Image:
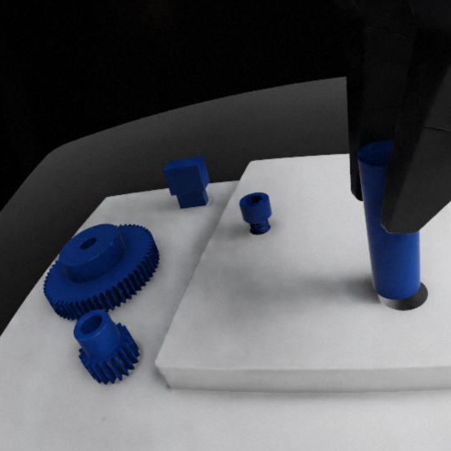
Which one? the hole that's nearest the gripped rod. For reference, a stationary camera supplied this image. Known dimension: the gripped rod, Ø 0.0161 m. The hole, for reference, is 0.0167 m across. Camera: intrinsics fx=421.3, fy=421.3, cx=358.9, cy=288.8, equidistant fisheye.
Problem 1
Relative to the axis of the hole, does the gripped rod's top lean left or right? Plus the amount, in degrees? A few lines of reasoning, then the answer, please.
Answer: Bottom at (396, 283)
30 mm back along its center line: (391, 209)
If it were straight, that would be at (396, 207)
The difference has a component of 5.2 px left
At about 3.4 px/mm, that's 5.2 / 3.4 = 1.5 mm
Its top leans asin(1.5 / 30) = 3° that way, so its bottom points right
Answer: Left, 3 degrees
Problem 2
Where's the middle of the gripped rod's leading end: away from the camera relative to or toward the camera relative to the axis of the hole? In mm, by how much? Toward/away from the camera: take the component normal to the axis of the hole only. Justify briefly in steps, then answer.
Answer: Bottom at (396, 283), hole at (402, 292)
Gap along the axis ≈ 2.3 mm
Pushed straight in, it lands at (396, 288)
Its miss has a component of 3.7 px away from the camera
Scale that way ≈ 1.97 px/mm
Offset = 3.7 / 1.97 = 1.9 mm
Answer: Away, 1.9 mm
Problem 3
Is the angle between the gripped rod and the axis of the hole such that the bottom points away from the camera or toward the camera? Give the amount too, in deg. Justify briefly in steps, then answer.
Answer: If it were straight, the gripped rod would be seen about 49° from end-on
It's seen about 46° from end-on
Its top leans 49 - 46 = 3° toward the camera, so its bottom points away from the camera
Answer: Away, 3 degrees
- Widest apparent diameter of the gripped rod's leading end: 47 px
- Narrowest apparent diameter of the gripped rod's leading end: 33 px
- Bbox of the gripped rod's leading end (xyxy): [373, 268, 420, 300]
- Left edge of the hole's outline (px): (378, 292)
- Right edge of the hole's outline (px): (427, 292)
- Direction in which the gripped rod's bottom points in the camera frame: [0.11, 0.71, 0.69]
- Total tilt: 4 degrees
